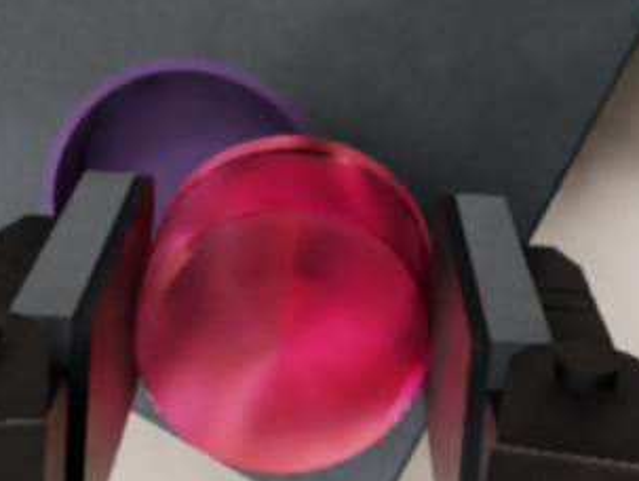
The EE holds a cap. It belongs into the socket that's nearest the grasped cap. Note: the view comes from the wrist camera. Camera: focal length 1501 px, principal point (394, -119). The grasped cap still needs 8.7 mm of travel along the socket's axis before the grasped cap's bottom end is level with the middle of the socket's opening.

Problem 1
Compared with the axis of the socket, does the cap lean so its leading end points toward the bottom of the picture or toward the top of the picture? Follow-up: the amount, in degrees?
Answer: 6.2° up
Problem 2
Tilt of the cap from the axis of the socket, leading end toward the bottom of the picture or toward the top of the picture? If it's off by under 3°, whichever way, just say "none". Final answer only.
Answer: up
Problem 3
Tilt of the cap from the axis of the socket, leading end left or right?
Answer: left
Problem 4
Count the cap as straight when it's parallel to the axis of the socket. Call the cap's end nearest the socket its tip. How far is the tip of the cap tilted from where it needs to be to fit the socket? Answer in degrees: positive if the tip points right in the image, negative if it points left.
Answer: -11.1°
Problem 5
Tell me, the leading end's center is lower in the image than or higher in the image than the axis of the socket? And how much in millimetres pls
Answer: 2 mm lower
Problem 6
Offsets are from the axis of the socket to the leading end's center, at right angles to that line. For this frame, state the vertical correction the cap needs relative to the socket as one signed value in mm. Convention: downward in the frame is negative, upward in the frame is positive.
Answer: +2 mm
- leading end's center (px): (291, 265)
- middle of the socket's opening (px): (188, 210)
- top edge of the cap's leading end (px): (289, 134)
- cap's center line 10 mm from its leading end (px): (286, 313)
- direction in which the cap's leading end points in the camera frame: [-0.02, -0.23, 0.97]
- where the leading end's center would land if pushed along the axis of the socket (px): (310, 236)
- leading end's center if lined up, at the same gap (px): (163, 237)
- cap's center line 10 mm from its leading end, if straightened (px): (267, 302)
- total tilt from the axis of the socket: 12.7°
